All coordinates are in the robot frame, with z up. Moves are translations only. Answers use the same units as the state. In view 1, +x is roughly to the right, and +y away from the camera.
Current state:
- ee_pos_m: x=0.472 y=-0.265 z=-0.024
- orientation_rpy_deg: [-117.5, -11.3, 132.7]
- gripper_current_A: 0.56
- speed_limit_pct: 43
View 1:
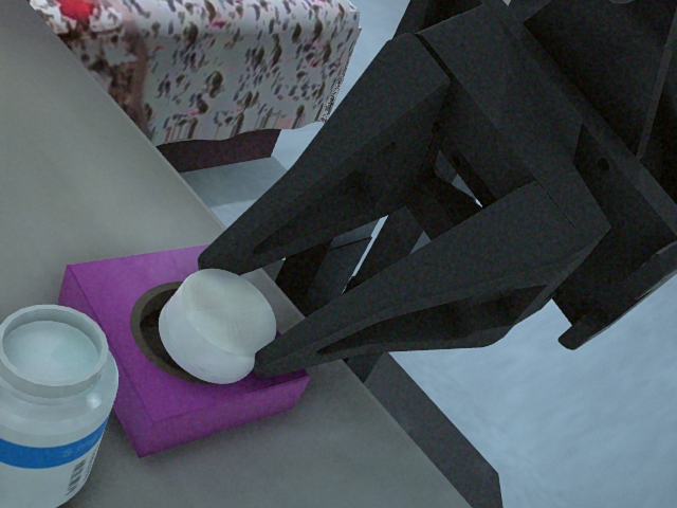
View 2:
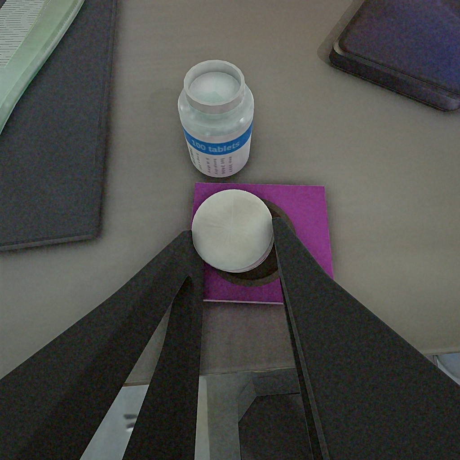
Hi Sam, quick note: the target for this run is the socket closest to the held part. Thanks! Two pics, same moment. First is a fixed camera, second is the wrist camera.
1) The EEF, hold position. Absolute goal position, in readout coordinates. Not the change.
x=0.472 y=-0.265 z=-0.024
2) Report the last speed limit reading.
43%
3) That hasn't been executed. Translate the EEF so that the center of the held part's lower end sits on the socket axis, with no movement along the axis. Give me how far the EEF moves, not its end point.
x=-0.003 y=0.004 z=0.000
